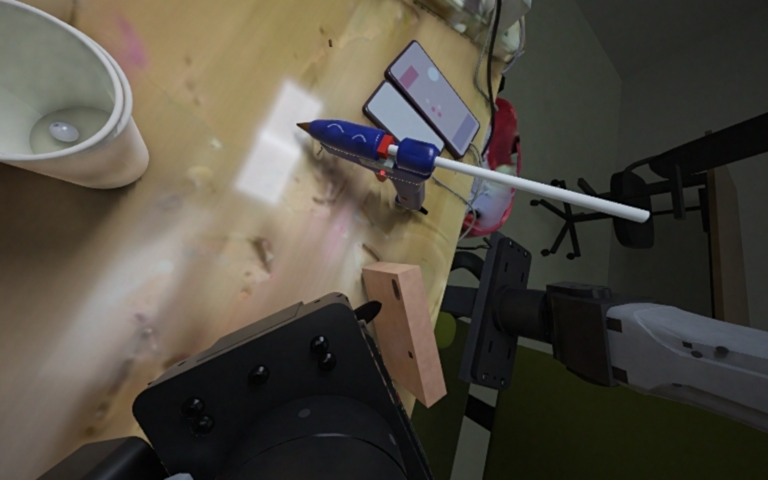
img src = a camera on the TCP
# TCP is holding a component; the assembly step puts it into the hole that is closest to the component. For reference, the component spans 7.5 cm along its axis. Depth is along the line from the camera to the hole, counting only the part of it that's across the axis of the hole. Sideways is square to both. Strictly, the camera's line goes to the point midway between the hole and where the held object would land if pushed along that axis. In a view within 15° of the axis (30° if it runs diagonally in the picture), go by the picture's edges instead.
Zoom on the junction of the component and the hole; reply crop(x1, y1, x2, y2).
crop(340, 240, 440, 340)
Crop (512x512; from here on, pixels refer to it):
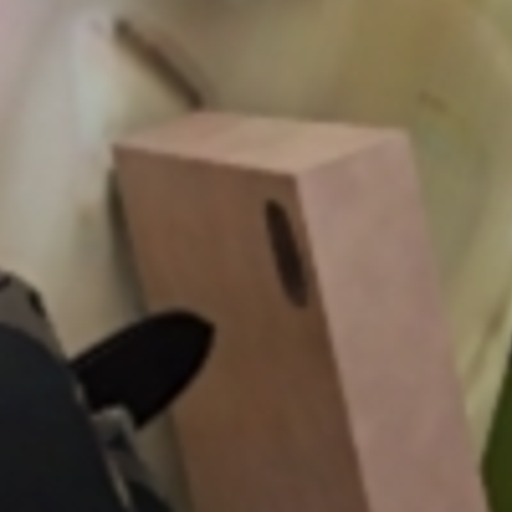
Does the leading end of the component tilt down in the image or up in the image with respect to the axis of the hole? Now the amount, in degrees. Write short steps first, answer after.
Leading end at (206, 324)
20 mm back along its center line: (107, 391)
If it were straight, that would be at (97, 372)
The difference has a component of 21.3 px down in the image
At about 6.69 px/mm, that's 21.3 / 6.69 = 3.2 mm
Its rear end leans asin(3.2 / 20) = 9° that way, so its leading end points up in the image
So: up, 9 deg
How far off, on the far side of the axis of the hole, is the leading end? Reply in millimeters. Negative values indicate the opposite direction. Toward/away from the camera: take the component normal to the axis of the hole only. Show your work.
Leading end at (206, 324), hole at (286, 254)
Gap along the axis ≈ 13.5 mm
Pushed straight in, it lands at (274, 295)
Its miss has a component of 26.6 px away from the camera
Scale that way ≈ 2.86 px/mm
Offset = 26.6 / 2.86 = 9.3 mm
So: 9.3
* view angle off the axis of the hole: 61 deg
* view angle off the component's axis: 66 deg
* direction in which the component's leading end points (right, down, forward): [0.76, -0.37, 0.53]
